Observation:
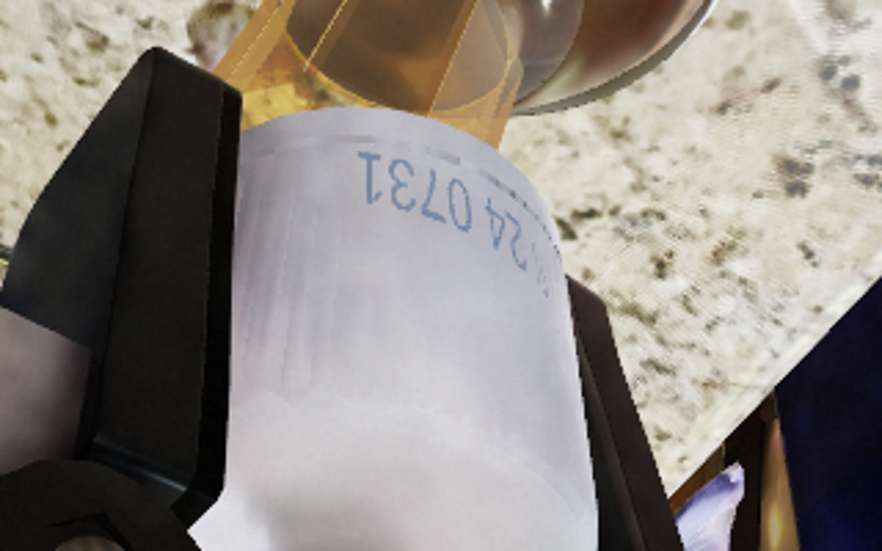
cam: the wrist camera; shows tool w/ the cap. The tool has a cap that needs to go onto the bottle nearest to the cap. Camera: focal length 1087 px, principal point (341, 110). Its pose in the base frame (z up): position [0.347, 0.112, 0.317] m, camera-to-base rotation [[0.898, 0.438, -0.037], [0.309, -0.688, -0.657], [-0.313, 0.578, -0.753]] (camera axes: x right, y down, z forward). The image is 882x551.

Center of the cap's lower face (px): (359, 265)
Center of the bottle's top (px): (318, 194)
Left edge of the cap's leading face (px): (164, 207)
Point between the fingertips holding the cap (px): (314, 243)
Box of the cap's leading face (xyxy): [164, 105, 561, 394]
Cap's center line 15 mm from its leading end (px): (345, 429)
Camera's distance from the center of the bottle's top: 8.9 cm
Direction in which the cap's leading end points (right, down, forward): [0.07, -0.60, 0.80]
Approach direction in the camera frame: [0.31, -0.58, 0.75]
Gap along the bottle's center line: 6 mm
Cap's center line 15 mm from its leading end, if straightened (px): (290, 421)
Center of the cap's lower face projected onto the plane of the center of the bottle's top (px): (382, 211)
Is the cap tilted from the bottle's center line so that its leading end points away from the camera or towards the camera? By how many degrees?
5° away
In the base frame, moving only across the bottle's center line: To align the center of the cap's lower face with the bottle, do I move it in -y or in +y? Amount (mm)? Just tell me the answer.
1 mm -y
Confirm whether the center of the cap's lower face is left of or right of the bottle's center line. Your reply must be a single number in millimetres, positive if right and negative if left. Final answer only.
5
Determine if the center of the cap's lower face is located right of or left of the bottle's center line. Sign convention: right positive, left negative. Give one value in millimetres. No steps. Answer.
5
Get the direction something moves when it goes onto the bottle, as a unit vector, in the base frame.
[0.00, 0.00, -1.00]
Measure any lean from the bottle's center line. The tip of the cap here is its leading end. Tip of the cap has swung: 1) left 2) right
1
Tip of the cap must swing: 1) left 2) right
2
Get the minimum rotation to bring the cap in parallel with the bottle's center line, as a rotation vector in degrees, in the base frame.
[5, -13, 0]
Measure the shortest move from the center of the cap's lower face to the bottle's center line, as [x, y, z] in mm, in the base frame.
[-5.4, -1.5, 0.0]
